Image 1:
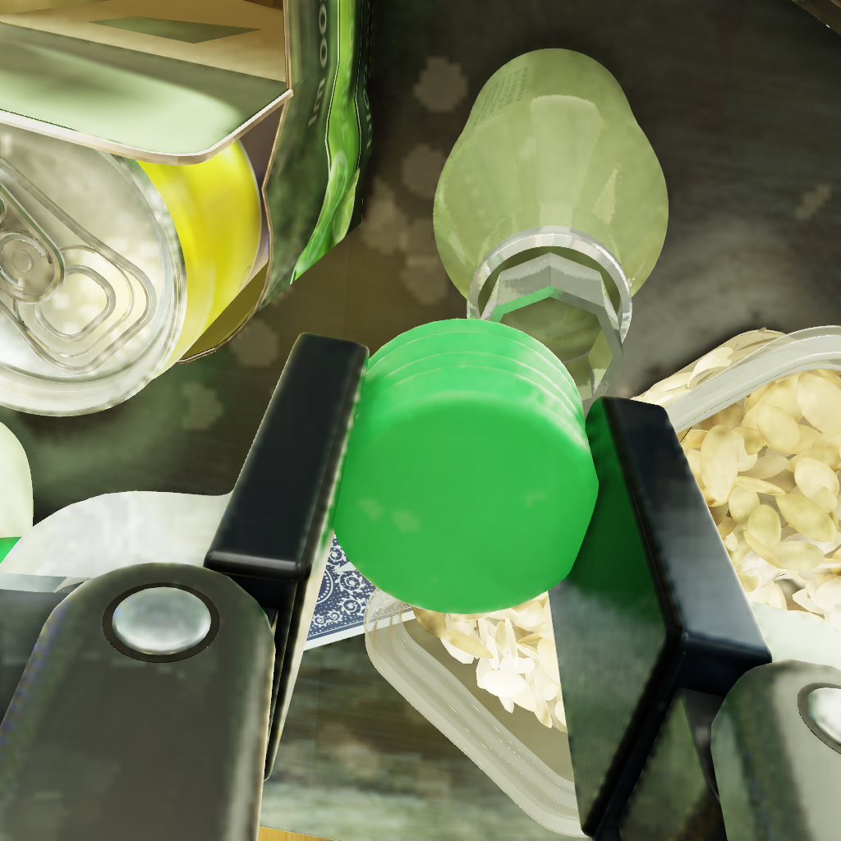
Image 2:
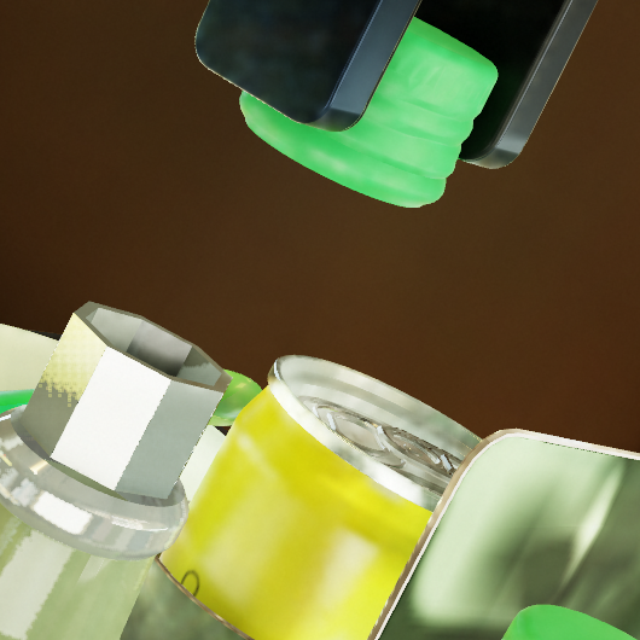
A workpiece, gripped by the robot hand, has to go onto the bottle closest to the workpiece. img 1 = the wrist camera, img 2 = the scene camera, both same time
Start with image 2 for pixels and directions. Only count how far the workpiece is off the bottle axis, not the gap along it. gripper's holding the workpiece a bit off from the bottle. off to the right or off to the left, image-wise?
to the right
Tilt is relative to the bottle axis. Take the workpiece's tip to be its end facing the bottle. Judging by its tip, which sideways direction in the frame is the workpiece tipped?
Right
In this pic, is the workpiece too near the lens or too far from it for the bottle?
Too far
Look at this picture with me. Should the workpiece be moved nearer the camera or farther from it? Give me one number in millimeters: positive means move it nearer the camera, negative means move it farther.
+6.4 mm
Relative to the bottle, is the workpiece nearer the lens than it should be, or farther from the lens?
Farther
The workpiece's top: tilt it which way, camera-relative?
Away from the camera.
